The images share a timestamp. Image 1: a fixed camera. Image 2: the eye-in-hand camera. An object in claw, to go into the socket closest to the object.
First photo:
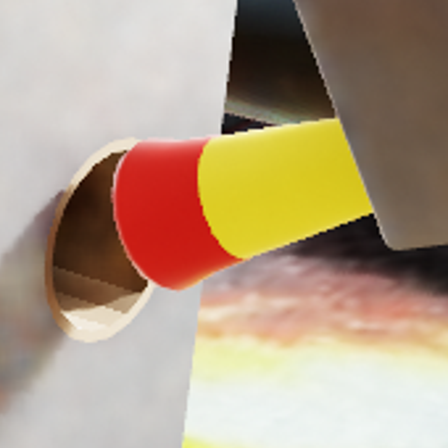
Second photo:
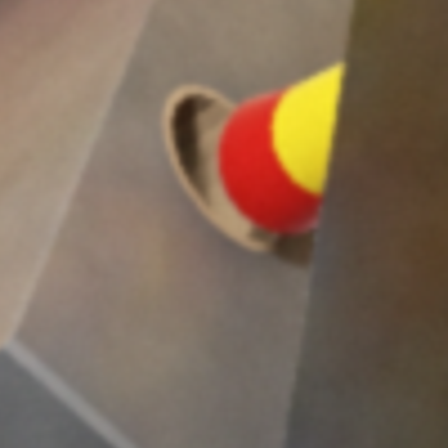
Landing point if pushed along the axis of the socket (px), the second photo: [235, 195]
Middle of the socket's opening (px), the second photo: [230, 166]
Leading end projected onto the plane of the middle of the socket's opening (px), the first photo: [104, 207]
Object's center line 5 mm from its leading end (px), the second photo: [299, 152]
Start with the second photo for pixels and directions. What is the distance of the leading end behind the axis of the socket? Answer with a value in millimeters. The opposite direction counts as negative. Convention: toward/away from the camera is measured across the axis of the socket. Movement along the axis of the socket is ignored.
-2.4
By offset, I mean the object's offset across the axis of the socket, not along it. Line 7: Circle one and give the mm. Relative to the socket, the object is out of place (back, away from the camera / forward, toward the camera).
Forward, toward the camera, 2.4 mm
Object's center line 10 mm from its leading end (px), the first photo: [242, 194]
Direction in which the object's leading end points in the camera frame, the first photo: [-0.77, 0.21, 0.60]
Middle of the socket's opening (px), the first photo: [110, 240]
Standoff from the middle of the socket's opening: 4.5 mm
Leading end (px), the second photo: [270, 169]
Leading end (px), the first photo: [145, 219]
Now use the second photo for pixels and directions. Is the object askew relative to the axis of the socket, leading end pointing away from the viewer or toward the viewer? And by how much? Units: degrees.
Away, 26 degrees
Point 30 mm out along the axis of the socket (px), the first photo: [390, 326]
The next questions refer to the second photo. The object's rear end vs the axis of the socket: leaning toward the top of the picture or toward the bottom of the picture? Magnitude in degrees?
Down, 3 degrees
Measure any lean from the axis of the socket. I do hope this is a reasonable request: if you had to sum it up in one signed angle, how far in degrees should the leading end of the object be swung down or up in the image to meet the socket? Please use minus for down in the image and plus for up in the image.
-3°
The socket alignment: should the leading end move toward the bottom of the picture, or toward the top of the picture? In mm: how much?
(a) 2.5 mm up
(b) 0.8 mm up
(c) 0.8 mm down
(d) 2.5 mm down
a
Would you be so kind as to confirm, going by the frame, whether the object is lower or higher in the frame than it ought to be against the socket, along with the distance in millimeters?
Lower, 2.5 mm
